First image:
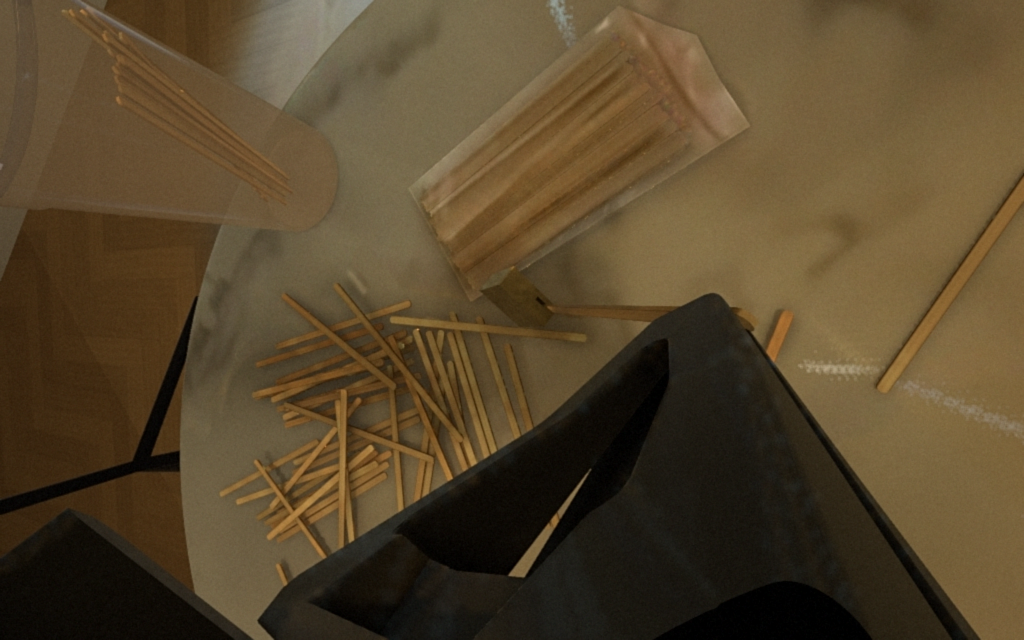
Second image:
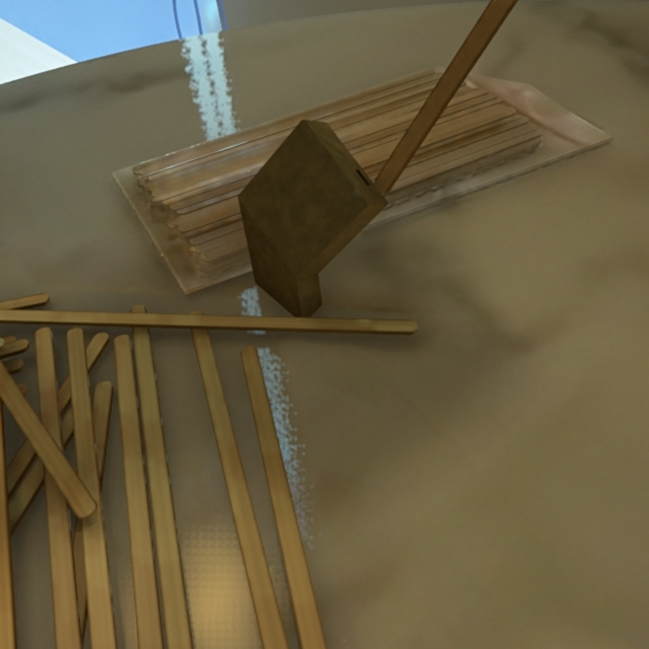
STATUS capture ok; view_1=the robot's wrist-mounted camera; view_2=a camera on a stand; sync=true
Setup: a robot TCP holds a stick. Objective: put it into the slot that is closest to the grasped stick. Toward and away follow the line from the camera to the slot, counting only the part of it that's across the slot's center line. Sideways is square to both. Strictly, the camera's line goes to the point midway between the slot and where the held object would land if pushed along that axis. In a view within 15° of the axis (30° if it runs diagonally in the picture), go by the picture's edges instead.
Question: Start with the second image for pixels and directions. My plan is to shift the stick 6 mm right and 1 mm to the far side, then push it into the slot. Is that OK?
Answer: Not yet. That move goes the wrong way. Swing the stick's tail end 10° right and 8° to the far side, pivoting on its leading end. Move the stick 6 mm left and 1 mm to the far side. Then slide it straight in.
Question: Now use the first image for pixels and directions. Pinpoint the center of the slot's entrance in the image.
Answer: [540, 301]
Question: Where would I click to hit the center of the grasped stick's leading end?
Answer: [550, 308]
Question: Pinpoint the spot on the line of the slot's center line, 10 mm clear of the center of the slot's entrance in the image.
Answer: [550, 300]
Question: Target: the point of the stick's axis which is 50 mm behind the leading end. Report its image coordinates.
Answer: [585, 310]
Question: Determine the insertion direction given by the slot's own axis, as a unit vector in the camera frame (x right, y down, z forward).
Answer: [-0.36, 0.02, 0.93]
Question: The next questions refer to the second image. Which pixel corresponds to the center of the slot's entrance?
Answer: [362, 177]
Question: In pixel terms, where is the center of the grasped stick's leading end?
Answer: [378, 190]
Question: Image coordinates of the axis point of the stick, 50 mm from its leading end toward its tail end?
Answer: [487, 26]
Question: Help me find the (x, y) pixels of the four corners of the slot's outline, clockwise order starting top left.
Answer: [354, 169], [358, 169], [370, 185], [367, 185]
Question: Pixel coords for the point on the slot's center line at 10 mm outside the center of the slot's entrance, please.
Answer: [387, 151]
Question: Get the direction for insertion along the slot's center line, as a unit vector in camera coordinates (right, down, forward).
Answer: [-0.63, 0.58, 0.52]
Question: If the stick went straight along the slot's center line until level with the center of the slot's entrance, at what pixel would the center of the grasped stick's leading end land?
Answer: [376, 193]
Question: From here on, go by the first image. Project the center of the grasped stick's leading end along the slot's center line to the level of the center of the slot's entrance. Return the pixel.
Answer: [549, 308]
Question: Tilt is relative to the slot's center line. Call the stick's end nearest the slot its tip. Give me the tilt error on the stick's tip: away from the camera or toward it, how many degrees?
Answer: Away from the camera, 13°
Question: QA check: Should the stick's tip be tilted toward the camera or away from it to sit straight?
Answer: The tip should be tilted 13° toward the camera.
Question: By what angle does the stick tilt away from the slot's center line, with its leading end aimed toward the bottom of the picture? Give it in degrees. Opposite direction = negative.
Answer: -2
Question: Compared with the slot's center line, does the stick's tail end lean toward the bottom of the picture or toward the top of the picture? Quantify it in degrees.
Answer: down, 2°
